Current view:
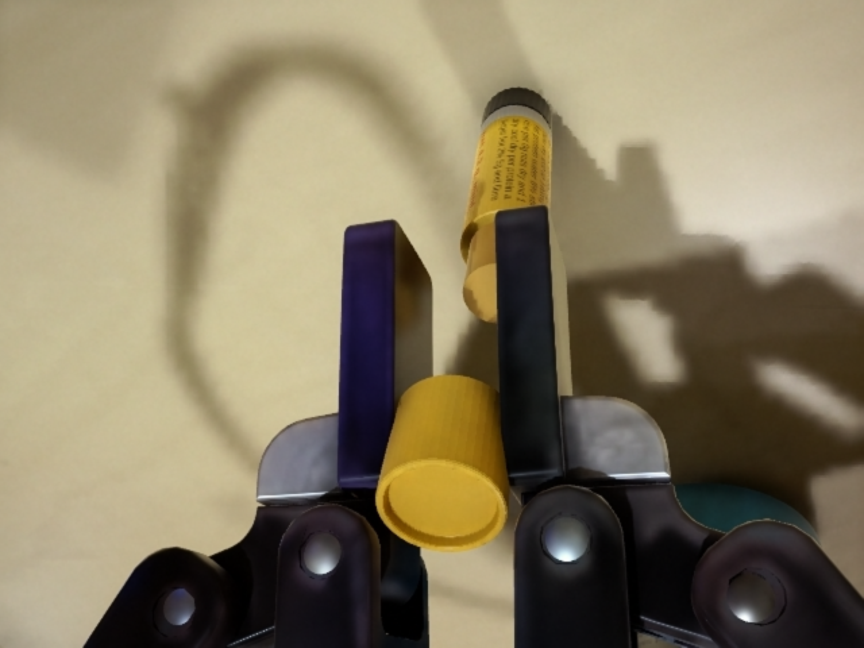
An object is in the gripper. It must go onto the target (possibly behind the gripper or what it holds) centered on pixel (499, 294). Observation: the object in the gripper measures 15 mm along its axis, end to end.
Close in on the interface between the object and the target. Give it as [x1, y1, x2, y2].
[280, 90, 680, 490]
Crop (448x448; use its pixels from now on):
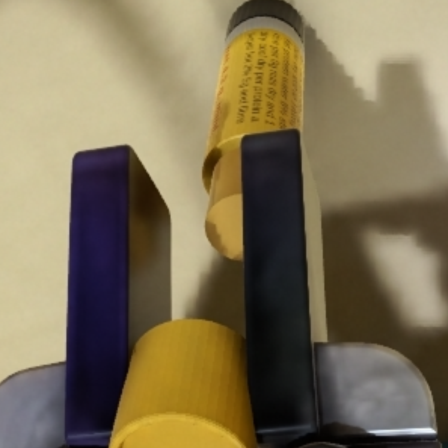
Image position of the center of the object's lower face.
(196, 368)
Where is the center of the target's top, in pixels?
(245, 228)
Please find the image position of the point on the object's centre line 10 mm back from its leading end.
(186, 432)
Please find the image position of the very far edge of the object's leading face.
(191, 416)
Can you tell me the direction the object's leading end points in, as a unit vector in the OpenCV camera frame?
[0.13, -0.59, 0.80]
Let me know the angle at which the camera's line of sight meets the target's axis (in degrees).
35
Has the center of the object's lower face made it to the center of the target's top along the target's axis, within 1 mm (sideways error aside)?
No
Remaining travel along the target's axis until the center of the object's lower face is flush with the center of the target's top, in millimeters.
30.9 mm
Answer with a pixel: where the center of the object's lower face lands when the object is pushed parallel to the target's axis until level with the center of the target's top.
(218, 215)
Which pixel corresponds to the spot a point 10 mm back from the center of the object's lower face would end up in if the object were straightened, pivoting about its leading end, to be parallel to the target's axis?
(187, 433)
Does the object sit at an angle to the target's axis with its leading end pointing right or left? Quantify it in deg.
1° right
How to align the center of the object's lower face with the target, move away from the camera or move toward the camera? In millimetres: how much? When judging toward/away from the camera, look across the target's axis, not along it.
1.7 mm away
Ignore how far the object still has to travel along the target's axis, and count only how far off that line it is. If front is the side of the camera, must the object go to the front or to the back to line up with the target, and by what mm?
To the back, 1.7 mm.
